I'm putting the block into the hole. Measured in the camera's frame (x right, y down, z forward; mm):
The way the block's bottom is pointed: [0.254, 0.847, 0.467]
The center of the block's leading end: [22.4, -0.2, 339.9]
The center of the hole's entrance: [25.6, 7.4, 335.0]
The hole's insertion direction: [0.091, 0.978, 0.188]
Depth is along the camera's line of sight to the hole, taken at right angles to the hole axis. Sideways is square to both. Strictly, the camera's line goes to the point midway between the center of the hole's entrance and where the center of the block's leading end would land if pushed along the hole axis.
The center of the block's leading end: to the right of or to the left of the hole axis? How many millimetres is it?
2.9 mm left

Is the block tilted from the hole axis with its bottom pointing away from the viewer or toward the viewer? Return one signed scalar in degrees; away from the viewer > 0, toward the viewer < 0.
18

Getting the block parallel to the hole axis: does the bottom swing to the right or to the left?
left

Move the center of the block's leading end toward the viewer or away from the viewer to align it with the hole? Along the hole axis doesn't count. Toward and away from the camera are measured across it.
toward
